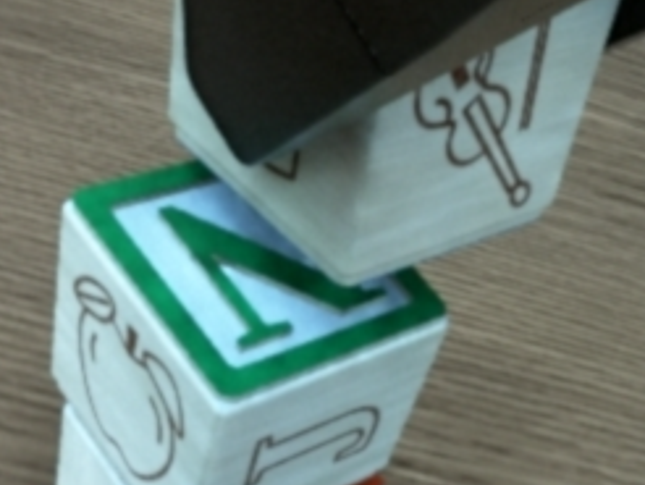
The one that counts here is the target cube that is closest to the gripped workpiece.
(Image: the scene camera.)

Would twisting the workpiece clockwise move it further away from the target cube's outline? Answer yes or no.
No

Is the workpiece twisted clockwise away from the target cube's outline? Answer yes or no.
No

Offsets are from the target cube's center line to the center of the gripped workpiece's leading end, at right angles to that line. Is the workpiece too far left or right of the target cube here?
right

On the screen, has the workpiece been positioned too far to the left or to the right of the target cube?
It has been positioned too far to the right.

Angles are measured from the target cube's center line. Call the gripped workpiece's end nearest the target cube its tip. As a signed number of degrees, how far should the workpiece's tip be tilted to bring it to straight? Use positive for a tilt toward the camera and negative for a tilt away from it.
-7°

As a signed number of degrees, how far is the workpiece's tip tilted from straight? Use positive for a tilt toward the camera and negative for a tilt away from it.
+7°

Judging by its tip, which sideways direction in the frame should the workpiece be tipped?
Left

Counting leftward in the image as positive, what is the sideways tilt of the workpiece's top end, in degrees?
6°

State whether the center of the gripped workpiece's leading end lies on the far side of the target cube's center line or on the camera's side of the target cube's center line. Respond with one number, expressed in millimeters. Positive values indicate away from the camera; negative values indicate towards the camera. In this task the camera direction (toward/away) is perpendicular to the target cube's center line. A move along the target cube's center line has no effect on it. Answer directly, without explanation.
11.2

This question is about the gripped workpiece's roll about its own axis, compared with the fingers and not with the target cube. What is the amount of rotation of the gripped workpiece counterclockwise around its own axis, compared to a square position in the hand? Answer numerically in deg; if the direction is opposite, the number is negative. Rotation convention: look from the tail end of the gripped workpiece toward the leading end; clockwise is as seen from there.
-1

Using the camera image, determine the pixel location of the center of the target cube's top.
(265, 253)

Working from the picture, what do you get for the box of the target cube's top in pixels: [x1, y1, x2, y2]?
[64, 132, 454, 401]

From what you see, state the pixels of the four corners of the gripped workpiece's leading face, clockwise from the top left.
(167, 131), (378, 81), (548, 216), (342, 292)

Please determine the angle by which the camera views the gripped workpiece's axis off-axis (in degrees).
58°

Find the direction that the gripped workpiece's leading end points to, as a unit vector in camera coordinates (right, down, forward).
[-0.23, 0.65, 0.73]

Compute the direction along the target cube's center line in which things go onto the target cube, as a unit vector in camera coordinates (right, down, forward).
[-0.31, 0.53, 0.79]

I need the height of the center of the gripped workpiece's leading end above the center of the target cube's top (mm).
4.5 mm

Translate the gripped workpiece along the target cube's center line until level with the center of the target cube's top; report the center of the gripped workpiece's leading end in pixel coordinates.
(351, 206)

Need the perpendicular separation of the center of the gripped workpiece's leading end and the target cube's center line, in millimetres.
13.4 mm
